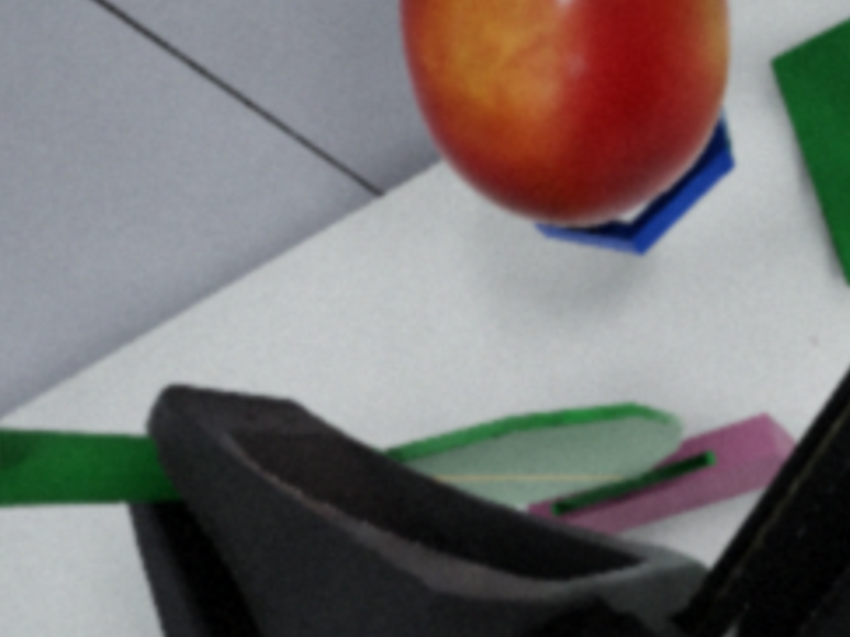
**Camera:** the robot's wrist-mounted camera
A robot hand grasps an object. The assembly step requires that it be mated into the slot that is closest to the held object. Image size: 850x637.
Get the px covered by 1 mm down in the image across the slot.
3.0

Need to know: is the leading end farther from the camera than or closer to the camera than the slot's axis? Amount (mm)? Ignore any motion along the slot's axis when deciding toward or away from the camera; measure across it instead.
4.0 mm closer

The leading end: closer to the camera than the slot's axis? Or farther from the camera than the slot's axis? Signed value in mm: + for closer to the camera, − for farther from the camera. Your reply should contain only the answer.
4.0

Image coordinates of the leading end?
(637, 472)

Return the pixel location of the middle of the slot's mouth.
(629, 484)

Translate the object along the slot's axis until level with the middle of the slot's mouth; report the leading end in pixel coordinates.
(644, 475)
